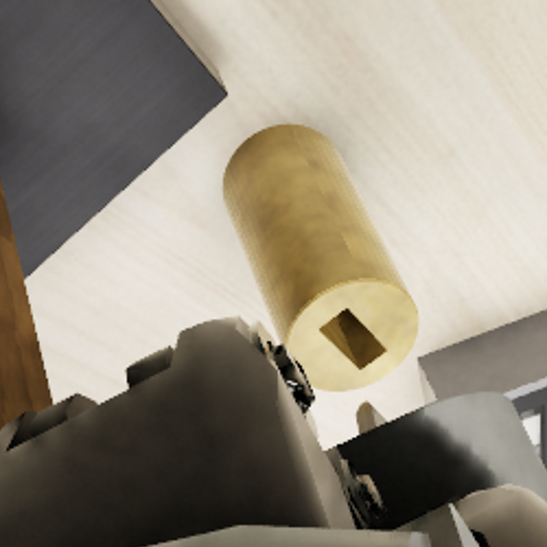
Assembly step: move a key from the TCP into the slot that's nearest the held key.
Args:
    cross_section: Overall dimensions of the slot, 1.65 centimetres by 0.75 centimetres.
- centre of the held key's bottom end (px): (376, 414)
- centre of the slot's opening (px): (354, 340)
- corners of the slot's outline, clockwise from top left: (317, 329), (347, 307), (388, 350), (360, 370)
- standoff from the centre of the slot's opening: 17.0 mm
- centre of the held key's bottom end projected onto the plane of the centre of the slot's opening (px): (350, 356)
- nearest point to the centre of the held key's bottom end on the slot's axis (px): (380, 399)

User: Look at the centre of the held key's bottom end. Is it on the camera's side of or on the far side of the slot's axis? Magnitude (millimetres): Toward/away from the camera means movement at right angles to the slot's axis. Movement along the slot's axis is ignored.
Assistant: far side, 3.6 mm

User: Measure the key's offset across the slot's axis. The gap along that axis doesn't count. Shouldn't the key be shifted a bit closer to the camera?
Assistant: Yes

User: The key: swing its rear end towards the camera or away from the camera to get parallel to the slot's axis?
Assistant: away

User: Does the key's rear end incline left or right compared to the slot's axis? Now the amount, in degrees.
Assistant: left, 9 deg
